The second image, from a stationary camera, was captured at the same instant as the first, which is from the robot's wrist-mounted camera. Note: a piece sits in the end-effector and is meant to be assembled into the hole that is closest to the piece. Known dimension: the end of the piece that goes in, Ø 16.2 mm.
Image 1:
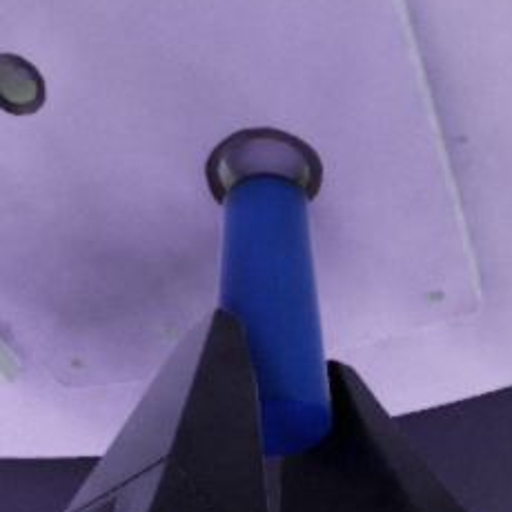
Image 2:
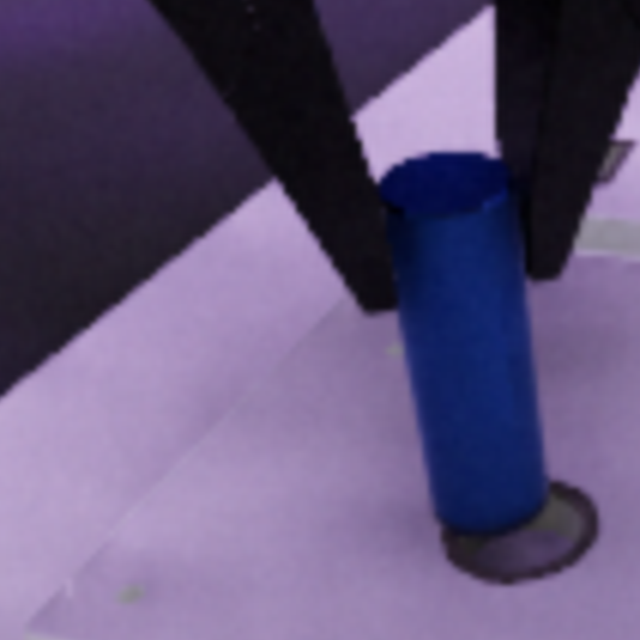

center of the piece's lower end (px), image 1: [265, 205]
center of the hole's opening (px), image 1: [264, 175]
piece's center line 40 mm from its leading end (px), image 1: [269, 373]
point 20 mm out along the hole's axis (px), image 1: [260, 248]
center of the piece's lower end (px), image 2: [491, 500]
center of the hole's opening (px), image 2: [520, 527]
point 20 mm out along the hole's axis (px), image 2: [507, 410]
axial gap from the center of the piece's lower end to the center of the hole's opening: 3 mm
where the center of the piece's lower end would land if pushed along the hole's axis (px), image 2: [493, 517]
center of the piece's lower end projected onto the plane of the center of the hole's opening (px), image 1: [266, 195]
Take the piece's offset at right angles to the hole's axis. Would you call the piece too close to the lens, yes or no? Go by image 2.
No
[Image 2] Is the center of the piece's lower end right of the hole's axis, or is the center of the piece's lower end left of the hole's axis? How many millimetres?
left, 4 mm
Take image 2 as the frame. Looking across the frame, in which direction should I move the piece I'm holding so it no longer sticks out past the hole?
To the right.
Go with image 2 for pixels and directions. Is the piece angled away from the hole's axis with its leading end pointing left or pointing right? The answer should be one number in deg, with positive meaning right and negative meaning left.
1
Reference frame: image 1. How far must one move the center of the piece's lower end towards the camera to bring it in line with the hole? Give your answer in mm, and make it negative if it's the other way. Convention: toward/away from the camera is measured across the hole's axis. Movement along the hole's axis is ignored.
5
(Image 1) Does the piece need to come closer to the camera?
Yes.
